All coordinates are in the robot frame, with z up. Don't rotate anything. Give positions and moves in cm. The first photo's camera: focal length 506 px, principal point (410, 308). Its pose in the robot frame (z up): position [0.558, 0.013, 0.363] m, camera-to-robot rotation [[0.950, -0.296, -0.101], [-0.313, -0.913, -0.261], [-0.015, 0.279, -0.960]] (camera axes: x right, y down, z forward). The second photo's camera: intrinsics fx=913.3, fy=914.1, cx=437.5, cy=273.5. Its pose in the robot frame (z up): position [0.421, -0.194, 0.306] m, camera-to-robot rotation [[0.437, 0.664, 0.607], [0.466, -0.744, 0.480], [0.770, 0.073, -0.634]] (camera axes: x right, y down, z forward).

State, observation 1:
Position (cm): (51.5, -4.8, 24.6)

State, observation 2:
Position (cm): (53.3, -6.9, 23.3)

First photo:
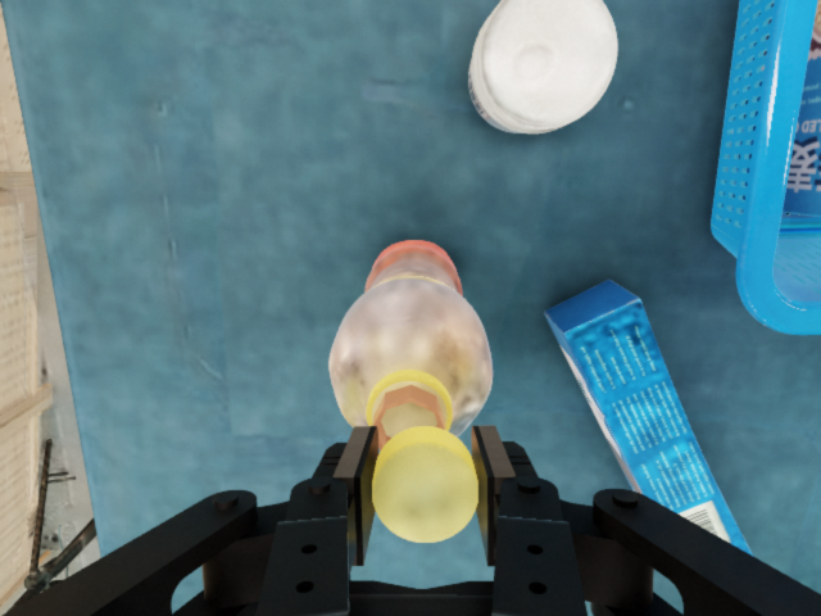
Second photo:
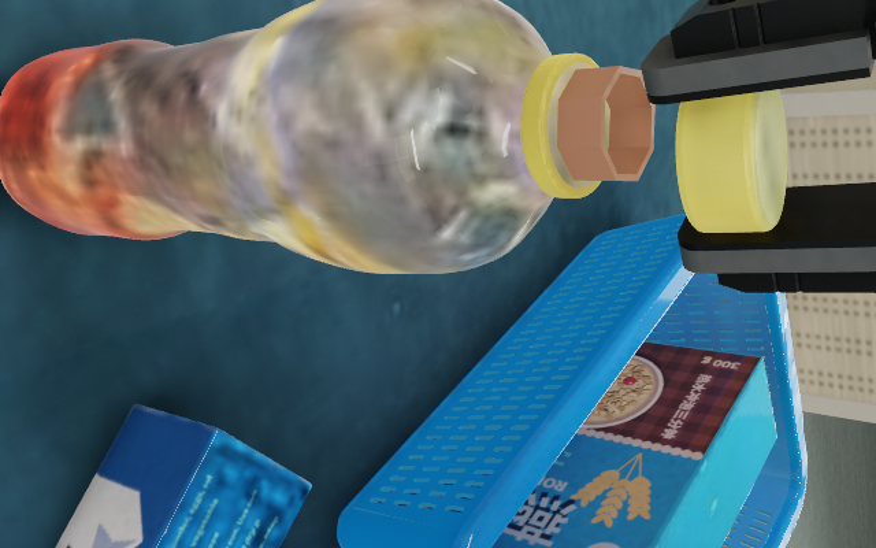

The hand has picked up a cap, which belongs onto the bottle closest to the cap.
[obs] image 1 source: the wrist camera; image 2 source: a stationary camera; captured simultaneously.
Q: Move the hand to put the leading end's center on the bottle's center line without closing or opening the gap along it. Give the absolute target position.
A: (53.0, -6.3, 23.3)
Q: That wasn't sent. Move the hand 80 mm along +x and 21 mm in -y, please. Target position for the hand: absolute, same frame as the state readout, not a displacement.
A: (61.3, -9.0, 23.3)
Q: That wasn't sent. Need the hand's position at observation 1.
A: (51.5, -4.8, 24.6)
